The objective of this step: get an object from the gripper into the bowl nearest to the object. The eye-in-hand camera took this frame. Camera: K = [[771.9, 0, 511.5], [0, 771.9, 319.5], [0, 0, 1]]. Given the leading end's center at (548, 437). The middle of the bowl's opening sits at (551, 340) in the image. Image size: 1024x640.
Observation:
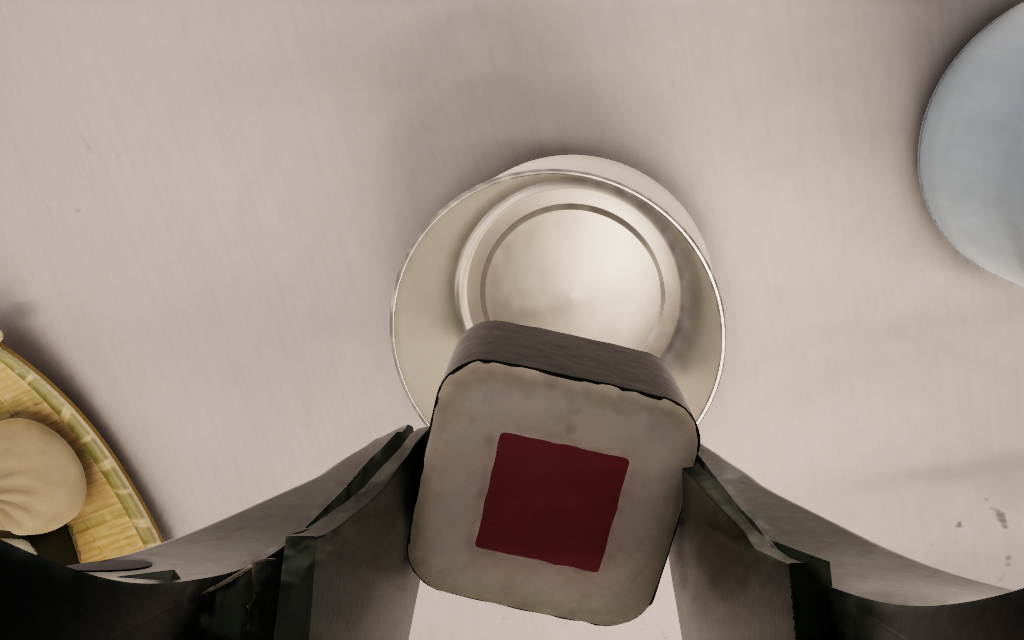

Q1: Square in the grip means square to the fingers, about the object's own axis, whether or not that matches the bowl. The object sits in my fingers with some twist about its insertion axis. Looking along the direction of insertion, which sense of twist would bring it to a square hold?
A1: Counterclockwise

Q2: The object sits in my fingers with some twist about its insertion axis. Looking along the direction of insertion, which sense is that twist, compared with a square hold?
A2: Clockwise

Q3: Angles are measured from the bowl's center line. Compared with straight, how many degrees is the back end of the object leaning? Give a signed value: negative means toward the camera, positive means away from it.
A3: -4°

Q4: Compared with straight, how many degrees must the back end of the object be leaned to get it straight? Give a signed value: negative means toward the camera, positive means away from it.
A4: +4°

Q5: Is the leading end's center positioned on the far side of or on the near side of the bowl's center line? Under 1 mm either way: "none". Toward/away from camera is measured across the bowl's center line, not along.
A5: near side

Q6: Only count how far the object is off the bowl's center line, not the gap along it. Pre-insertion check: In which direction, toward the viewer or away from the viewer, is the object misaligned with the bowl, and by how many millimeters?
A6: Toward the viewer, 21 mm

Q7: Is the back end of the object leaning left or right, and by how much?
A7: Right, 7°

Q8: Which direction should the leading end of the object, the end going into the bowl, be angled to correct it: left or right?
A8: right

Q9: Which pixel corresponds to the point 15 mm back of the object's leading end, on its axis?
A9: (549, 472)

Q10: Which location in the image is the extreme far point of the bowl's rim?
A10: (498, 476)

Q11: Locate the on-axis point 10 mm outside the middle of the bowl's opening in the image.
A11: (547, 349)

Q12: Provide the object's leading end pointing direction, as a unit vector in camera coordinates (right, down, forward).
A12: [0.05, -0.26, 0.96]

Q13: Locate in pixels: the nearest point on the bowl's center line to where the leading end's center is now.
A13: (475, 508)

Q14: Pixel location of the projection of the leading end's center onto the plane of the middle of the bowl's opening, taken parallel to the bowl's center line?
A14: (596, 294)
